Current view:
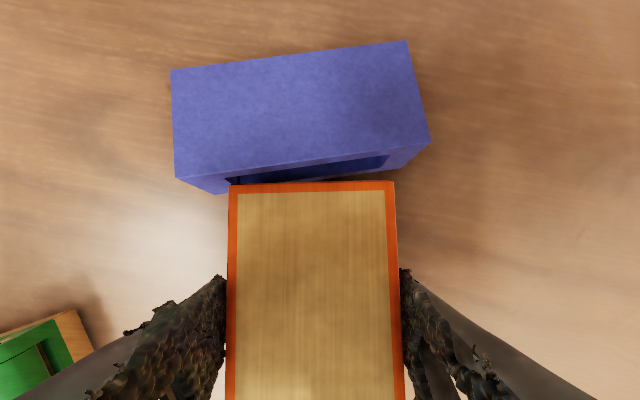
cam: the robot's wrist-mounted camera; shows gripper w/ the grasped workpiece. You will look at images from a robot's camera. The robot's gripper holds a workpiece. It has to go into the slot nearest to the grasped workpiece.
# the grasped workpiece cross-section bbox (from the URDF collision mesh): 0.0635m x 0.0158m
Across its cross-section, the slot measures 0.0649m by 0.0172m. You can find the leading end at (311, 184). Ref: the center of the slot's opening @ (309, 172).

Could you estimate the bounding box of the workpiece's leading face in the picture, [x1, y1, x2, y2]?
[227, 179, 394, 189]
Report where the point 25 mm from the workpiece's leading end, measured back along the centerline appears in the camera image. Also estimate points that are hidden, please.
(312, 246)
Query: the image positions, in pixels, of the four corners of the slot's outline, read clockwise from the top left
(223, 178), (391, 154), (380, 167), (238, 188)
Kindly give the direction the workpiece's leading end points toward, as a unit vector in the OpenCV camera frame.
[-0.02, -0.99, 0.10]
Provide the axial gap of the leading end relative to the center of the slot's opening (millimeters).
5.4
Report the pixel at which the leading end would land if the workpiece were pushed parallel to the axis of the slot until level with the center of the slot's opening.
(309, 172)
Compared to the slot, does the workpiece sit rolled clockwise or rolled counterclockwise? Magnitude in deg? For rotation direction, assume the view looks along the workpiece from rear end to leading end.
2.3 degrees counterclockwise
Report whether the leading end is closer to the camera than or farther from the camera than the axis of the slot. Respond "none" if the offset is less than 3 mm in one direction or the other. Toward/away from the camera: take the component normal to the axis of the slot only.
none
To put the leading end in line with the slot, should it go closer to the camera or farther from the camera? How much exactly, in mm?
0.0 mm
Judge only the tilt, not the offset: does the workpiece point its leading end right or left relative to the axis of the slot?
right
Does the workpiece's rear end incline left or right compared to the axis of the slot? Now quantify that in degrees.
7.3 degrees left
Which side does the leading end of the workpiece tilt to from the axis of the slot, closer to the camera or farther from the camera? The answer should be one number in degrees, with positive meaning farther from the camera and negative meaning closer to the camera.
-4.2
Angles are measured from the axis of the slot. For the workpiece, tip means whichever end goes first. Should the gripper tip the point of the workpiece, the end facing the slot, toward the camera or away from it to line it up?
Away from it
